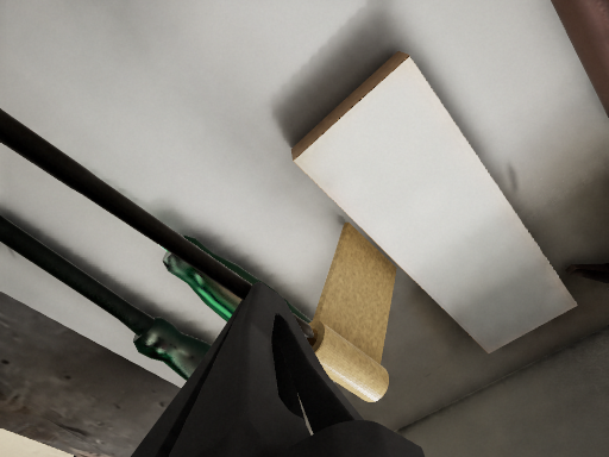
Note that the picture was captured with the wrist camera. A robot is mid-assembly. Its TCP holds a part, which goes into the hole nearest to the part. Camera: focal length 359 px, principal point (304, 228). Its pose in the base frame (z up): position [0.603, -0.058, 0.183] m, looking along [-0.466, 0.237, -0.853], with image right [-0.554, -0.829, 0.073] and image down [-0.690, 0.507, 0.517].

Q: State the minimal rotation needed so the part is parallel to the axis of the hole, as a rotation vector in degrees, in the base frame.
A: [-1, 5, 3]
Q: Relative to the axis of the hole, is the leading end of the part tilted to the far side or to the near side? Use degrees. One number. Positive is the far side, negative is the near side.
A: +6
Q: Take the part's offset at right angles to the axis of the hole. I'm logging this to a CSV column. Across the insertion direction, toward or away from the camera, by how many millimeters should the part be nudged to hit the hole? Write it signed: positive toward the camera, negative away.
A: -2.4
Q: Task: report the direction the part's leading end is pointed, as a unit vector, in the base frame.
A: [-0.99, -0.12, -0.09]
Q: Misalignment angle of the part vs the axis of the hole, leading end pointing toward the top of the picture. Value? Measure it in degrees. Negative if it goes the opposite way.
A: +1
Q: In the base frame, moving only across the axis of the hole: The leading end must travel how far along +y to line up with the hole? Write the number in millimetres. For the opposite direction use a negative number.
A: +2.8
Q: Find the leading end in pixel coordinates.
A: (312, 335)
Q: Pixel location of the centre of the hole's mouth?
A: (309, 339)
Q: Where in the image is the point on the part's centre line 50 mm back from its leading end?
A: (222, 275)
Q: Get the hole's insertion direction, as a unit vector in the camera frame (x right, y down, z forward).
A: [0.68, 0.60, 0.42]
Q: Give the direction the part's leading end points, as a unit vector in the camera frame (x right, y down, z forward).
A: [0.64, 0.58, 0.51]
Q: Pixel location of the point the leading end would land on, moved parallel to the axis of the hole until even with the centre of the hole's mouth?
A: (314, 337)
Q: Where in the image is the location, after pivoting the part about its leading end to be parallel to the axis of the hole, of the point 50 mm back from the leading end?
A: (218, 270)
